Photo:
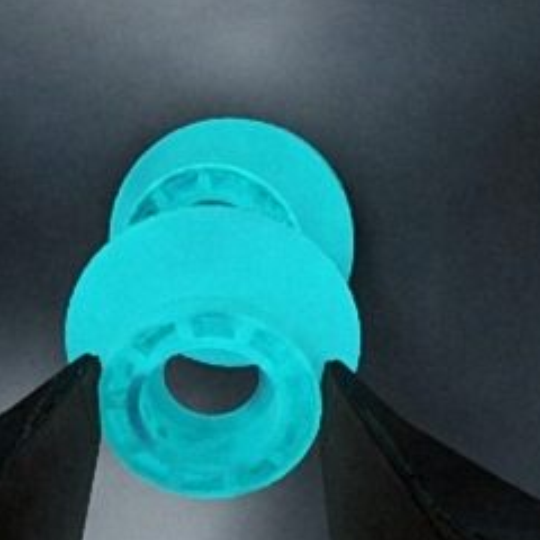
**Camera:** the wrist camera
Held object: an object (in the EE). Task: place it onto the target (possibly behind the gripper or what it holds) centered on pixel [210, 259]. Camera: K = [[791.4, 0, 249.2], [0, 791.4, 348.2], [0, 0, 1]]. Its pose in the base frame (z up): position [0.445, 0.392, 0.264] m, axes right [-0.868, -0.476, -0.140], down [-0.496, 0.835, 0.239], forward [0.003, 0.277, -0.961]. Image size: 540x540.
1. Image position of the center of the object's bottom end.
x=213, y=345
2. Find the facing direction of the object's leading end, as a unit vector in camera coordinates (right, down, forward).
[-0.01, -0.48, 0.88]
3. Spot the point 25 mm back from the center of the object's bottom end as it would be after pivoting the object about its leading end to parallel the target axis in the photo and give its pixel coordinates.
x=188, y=377
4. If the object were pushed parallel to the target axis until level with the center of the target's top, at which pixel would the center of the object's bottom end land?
x=223, y=333
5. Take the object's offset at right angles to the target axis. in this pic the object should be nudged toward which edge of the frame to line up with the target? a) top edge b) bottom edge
a
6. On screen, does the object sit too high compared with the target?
No
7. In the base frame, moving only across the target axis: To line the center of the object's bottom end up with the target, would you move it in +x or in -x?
+x
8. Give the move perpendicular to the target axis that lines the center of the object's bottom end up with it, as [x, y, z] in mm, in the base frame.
[10.4, -13.6, 0.0]
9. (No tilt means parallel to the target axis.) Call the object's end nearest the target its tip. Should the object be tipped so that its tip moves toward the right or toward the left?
Its tip should move toward the right.
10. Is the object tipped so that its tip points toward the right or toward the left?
Its tip points toward the left.
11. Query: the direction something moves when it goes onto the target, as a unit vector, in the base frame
[0.00, 0.00, -1.00]
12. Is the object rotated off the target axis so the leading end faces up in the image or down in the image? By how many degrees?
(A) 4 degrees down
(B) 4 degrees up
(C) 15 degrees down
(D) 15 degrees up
D
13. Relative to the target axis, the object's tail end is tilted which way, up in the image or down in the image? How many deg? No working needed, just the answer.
Down, 15 degrees
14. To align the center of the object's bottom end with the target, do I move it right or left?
Left
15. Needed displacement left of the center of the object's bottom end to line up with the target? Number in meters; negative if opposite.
0.0026
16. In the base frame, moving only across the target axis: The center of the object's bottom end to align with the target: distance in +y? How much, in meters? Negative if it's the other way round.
-0.0136
